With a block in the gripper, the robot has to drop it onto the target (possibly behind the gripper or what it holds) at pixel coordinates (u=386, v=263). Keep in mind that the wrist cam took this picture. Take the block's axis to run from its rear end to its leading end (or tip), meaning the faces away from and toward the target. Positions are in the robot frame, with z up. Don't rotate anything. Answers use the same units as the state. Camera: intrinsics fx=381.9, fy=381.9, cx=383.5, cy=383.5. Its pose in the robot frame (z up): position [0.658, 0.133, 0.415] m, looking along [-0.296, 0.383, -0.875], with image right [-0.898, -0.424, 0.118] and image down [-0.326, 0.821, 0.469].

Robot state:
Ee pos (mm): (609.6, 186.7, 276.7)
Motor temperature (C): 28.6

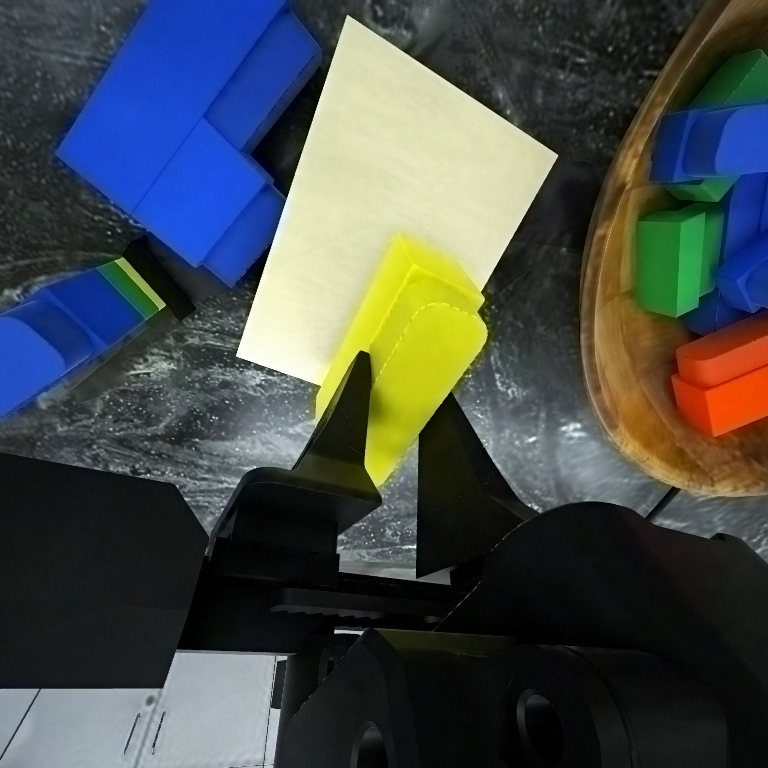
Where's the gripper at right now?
(609.6, 186.7, 276.7)
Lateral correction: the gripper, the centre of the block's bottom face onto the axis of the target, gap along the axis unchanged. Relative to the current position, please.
(7.8, -30.0, 0.0)
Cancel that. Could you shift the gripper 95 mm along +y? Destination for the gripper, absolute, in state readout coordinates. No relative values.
(609.6, 281.7, 276.7)
